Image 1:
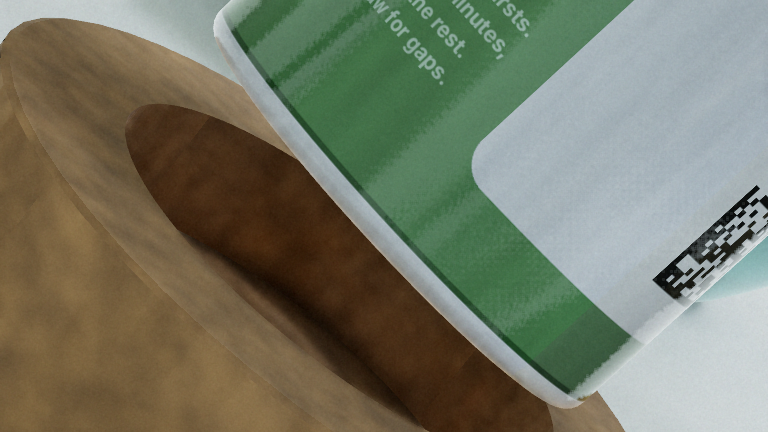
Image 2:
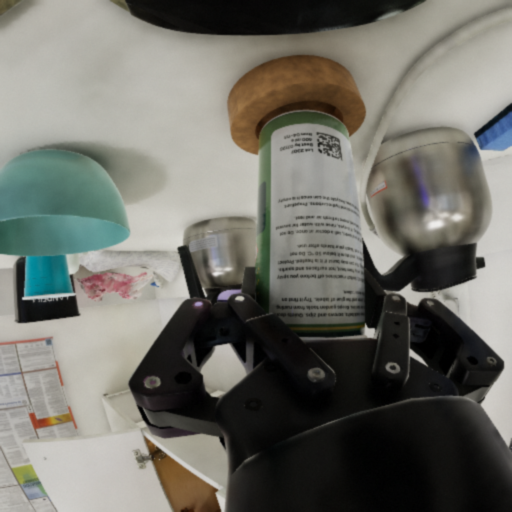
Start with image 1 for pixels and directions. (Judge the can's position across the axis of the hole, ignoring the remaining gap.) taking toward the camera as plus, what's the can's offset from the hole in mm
+1 mm
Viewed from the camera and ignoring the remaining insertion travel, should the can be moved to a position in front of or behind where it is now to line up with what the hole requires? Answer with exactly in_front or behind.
behind
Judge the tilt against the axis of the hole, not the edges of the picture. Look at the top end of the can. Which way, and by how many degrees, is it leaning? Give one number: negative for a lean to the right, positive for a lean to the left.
-8°
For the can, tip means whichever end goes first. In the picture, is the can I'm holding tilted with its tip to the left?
Yes
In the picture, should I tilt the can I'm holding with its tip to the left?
No
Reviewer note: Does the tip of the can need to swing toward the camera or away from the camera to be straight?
The tip needs to swing 9° away from the camera.
